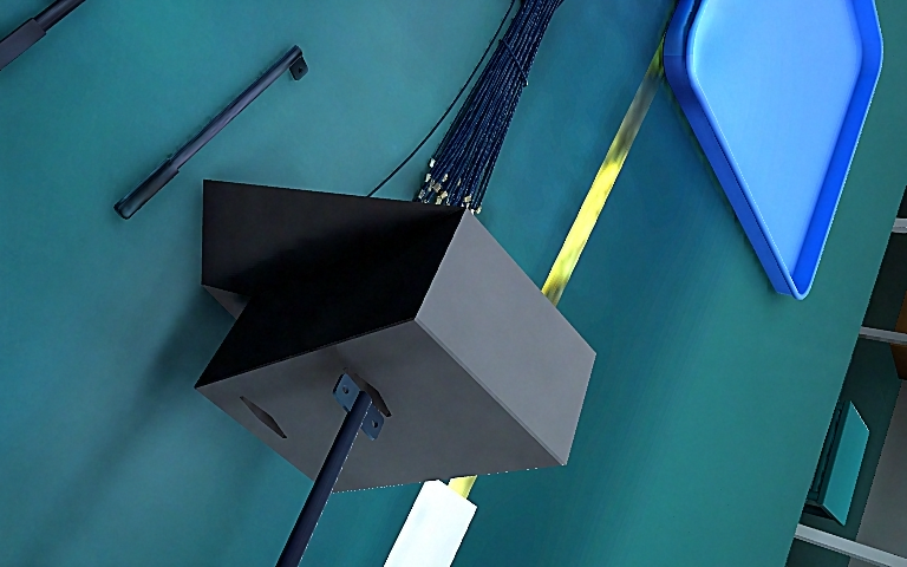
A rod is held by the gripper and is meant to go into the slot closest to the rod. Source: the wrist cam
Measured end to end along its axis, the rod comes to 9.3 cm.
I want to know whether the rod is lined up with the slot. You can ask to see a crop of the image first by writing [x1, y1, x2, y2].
[190, 257, 500, 567]
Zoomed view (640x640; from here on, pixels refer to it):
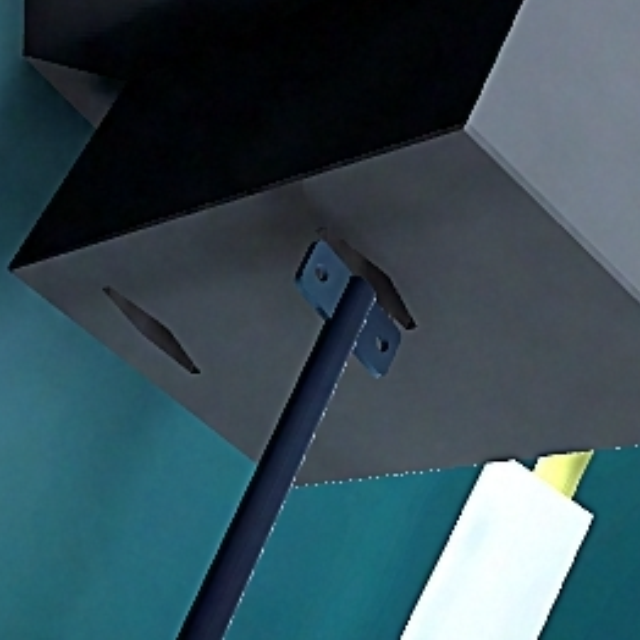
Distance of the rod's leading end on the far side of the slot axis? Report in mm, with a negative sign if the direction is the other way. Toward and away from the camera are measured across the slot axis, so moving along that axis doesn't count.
-7.2
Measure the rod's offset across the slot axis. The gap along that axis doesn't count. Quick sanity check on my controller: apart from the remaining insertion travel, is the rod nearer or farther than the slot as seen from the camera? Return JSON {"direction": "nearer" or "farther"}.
{"direction": "nearer"}
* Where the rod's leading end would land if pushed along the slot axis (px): (377, 251)
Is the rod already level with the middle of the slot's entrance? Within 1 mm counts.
No
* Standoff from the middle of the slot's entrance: 5.4 mm
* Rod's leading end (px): (361, 286)
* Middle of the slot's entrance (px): (370, 278)
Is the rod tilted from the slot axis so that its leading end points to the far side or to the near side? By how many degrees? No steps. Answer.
Far side, 9°
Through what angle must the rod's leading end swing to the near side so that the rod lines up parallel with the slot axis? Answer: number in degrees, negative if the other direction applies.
9
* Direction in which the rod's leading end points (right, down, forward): [0.26, -0.63, 0.73]
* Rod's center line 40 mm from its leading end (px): (233, 564)
